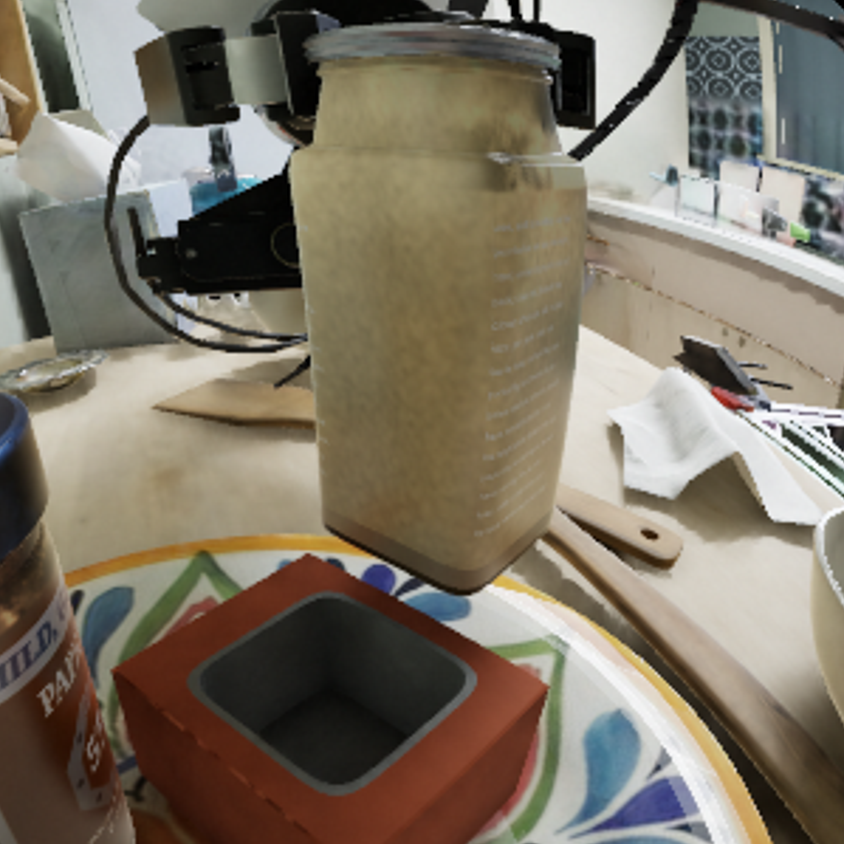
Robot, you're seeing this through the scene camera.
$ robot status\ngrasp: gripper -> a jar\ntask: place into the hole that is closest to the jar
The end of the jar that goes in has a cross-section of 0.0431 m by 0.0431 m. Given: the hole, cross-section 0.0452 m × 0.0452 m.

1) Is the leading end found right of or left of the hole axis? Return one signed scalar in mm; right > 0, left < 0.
+21.7

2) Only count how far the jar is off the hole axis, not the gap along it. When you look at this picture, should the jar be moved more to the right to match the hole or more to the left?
left
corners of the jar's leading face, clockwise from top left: (310, 528), (416, 460), (559, 524), (466, 610)
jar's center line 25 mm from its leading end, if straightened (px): (444, 423)

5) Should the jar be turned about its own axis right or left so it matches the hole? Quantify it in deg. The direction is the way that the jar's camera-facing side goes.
1.0 deg left
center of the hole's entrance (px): (332, 677)
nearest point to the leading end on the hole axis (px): (333, 605)

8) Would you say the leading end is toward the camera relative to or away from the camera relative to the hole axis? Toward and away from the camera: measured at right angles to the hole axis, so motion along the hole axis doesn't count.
away

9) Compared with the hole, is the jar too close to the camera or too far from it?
Too far

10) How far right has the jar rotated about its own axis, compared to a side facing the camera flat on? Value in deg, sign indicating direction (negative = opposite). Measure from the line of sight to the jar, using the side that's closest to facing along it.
-31.1
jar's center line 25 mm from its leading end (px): (444, 426)
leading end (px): (438, 524)
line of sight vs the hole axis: 47.2 deg

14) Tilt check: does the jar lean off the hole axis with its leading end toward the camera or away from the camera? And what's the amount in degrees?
3.8 deg away

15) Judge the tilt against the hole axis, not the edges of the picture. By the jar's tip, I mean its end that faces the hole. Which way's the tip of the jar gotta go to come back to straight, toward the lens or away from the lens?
Toward
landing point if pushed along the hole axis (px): (433, 591)
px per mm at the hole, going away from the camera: 3.2
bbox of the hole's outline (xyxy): [184, 589, 478, 798]
